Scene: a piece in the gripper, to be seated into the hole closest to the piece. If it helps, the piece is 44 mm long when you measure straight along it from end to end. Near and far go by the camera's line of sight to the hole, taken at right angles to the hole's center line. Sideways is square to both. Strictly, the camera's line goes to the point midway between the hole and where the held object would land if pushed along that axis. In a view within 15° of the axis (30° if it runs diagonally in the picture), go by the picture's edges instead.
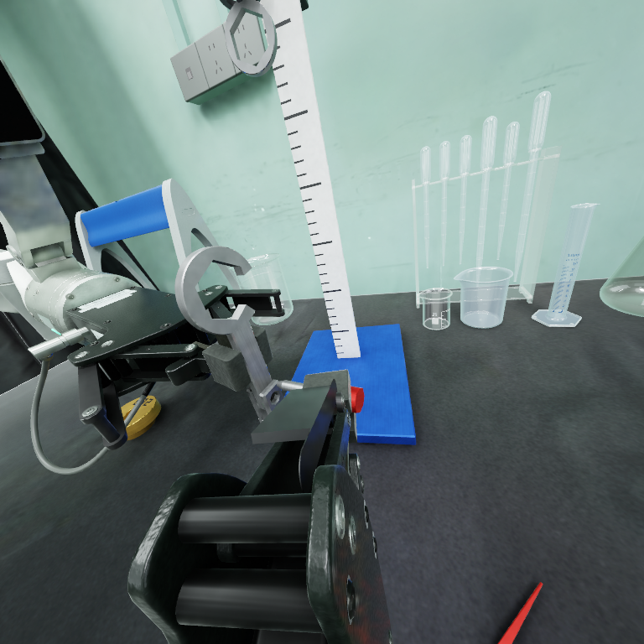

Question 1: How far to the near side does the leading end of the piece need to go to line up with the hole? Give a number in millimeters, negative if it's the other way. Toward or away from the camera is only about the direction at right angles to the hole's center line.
-4.1

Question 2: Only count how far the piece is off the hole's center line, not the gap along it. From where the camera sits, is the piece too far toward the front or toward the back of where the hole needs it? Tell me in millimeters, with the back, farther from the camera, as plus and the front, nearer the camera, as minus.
-4.1 mm

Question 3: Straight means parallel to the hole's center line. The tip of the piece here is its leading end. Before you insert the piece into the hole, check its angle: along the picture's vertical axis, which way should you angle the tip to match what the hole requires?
Up

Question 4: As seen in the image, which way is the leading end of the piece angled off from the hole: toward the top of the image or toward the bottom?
bottom

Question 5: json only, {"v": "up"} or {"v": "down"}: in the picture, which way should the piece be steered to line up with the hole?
{"v": "down"}
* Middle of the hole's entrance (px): x=275, y=397
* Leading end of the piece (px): x=277, y=383
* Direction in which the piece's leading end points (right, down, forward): [-0.86, -0.03, 0.50]
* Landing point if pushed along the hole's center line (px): x=275, y=382
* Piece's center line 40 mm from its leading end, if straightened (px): x=350, y=405
